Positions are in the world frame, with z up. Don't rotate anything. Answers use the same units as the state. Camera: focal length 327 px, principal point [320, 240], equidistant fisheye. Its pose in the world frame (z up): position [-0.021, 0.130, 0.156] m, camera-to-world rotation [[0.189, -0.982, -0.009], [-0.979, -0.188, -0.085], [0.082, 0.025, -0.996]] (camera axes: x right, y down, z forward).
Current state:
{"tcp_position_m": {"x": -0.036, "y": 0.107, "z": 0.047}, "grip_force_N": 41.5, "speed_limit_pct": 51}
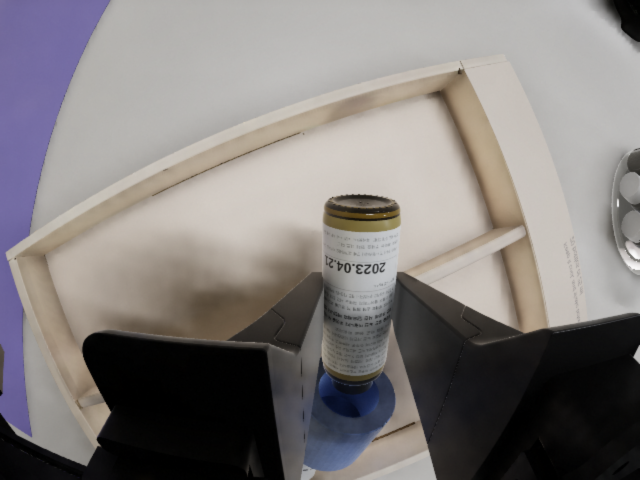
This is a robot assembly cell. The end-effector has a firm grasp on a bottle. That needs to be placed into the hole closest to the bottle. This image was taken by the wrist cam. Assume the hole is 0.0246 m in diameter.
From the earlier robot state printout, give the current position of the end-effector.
{"x": -0.036, "y": 0.107, "z": 0.047}
